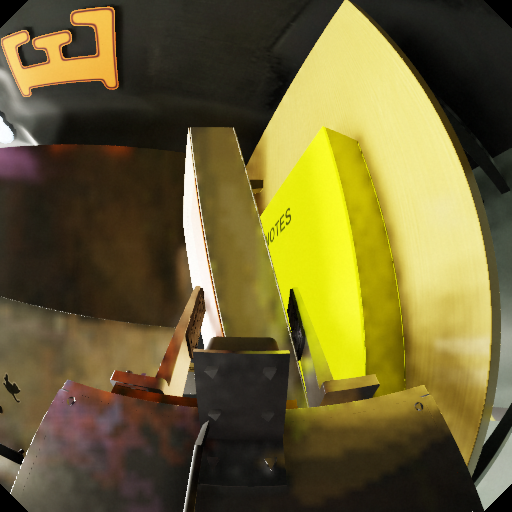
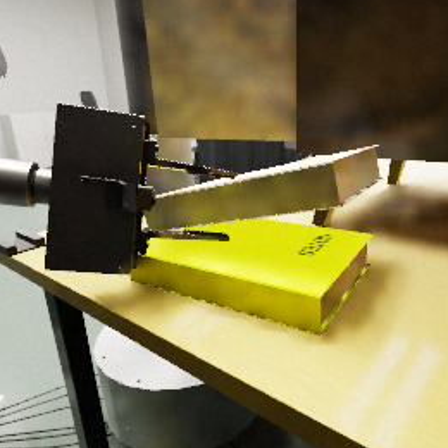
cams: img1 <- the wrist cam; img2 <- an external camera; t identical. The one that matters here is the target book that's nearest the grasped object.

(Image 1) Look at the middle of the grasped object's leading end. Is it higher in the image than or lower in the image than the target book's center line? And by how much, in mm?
lower, 0.9 mm
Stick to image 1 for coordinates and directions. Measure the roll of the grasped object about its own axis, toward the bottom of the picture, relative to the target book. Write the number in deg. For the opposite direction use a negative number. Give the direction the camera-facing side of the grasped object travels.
0
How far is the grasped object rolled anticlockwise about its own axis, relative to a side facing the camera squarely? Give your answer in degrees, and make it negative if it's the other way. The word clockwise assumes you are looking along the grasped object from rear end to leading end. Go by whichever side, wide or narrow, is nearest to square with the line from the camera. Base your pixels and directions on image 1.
12
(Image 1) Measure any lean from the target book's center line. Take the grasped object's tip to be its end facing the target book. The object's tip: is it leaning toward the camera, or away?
away
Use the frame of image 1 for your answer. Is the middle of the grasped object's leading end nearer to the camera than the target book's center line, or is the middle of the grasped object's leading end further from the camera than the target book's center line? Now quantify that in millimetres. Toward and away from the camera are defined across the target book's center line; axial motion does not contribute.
further, 30.1 mm
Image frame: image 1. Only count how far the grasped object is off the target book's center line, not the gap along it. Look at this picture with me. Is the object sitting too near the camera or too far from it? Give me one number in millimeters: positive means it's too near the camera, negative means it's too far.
-30.1 mm
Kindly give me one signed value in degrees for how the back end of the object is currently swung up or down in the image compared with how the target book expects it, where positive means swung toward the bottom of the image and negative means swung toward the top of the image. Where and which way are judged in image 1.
+14°
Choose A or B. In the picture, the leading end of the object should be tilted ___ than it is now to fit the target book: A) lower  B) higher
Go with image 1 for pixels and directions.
A
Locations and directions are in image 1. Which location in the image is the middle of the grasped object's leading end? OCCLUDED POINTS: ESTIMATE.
[240, 284]
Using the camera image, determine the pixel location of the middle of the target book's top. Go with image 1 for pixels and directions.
[290, 287]
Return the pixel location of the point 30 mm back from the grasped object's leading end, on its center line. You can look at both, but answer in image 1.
[210, 289]
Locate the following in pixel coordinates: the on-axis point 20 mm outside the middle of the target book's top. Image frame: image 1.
[269, 285]
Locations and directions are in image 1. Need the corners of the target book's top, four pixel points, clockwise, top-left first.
[322, 125], [360, 453], [259, 401], [258, 218]
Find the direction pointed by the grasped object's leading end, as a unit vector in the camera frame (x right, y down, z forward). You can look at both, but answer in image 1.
[0.93, -0.12, 0.34]
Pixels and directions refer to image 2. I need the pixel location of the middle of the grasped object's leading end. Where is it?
[267, 205]
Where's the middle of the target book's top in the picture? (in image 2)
[251, 241]
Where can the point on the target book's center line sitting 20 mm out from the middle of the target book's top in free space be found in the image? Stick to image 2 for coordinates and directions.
[251, 225]
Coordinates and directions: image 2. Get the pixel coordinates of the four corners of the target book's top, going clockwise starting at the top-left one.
[125, 249], [212, 211], [372, 234], [321, 296]
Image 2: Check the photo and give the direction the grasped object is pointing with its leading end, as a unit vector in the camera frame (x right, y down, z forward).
[0.22, 0.96, 0.16]
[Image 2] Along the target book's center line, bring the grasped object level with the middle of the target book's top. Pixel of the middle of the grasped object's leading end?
[268, 235]
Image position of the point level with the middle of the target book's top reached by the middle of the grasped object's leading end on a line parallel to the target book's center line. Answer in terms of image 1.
[277, 287]
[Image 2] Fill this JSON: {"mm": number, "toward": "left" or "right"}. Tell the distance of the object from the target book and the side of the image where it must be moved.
{"mm": 20.7, "toward": "left"}
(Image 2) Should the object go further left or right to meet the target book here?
left
